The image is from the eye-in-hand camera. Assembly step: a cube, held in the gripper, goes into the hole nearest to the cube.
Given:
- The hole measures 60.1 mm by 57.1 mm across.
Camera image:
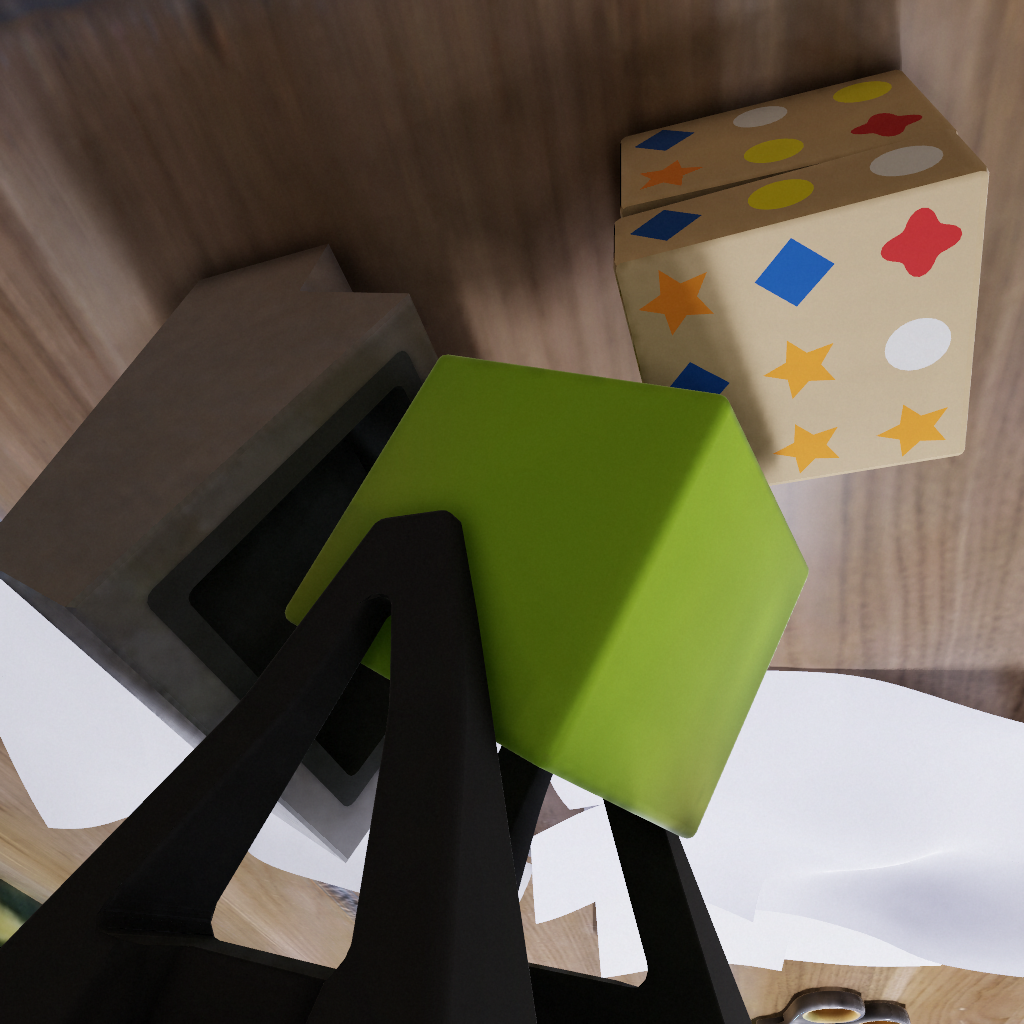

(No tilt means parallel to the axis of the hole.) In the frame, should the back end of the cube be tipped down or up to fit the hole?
up
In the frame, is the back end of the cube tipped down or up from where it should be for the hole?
down
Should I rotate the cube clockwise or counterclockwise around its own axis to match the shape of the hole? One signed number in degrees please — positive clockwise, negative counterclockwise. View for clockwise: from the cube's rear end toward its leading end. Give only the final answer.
17.6
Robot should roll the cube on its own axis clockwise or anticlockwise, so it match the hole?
clockwise
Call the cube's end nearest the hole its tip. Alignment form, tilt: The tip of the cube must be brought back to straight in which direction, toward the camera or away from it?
The tip must be brought back 3.2° toward the camera.
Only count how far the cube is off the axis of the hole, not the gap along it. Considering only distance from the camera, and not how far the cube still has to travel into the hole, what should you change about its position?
Move it closer to the camera
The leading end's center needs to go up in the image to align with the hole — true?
No
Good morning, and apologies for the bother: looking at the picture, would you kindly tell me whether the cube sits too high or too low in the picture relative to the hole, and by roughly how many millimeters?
Too high, by 11.9 mm
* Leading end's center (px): (452, 547)
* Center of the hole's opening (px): (375, 586)
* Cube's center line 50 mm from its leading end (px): (671, 631)
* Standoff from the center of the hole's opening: 12.8 mm
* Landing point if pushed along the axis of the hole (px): (406, 535)
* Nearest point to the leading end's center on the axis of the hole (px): (421, 602)
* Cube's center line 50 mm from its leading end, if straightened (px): (684, 613)
